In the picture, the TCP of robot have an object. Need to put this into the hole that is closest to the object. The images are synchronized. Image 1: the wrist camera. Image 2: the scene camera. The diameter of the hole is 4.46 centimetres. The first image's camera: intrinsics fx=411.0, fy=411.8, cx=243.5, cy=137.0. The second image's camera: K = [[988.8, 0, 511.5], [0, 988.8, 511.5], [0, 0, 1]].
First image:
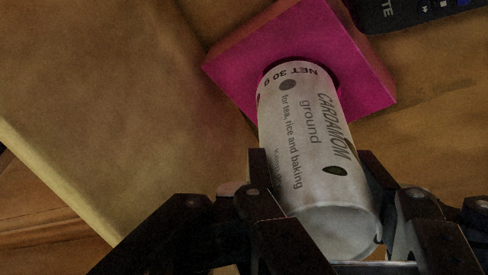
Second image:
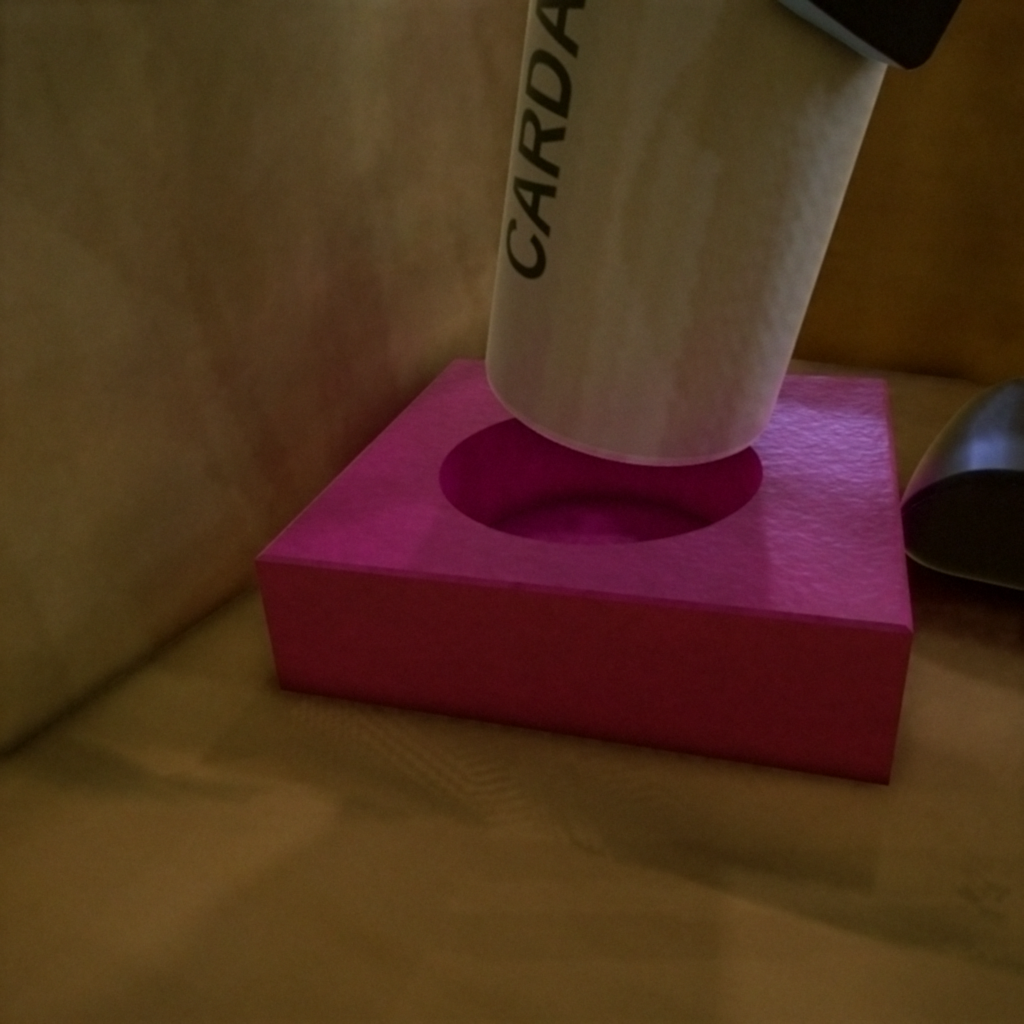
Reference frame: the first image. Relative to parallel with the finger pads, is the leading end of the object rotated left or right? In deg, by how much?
Left, 1°

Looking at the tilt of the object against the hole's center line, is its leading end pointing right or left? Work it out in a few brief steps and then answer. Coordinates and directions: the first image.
Leading end at (294, 93)
50 mm back along its center line: (308, 161)
If it were straight, that would be at (280, 165)
The difference has a component of 27.0 px right
At about 2.4 px/mm, that's 27.0 / 2.4 = 11.2 mm
Its rear end leans asin(11.2 / 50) = 13° that way, so its leading end points left
Final answer: Left

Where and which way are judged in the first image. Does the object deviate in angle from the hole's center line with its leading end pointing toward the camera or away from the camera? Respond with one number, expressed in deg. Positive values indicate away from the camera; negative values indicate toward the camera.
5

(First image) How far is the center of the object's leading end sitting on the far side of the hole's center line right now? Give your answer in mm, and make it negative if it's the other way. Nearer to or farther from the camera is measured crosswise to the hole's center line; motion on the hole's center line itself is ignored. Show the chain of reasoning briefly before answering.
The first image: leading end at (294, 93), hole at (298, 92)
The second image: leading end at (626, 388), hole at (598, 465)
Let g be the gap along the axis, d the offset away from the first image's camera, and s the offset to the right in the first image
s ≈ -1.6 mm
In the first image it looks 1.1 mm out along the axis: 0.61 g + 0.8 d = 1.1
In the second image it looks 10.5 mm out along the axis: 0.9 g - 0.23 d - 0.36 s = 10.5
Solving: g = 9.5 mm, d = -5.9 mm
Final answer: -5.9
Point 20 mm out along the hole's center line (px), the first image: (293, 116)
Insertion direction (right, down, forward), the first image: [0.21, -0.68, 0.71]
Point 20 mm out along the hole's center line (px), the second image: (596, 325)
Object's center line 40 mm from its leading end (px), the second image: (693, 85)
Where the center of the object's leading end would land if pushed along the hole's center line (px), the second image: (626, 451)
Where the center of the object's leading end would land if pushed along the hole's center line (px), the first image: (296, 82)
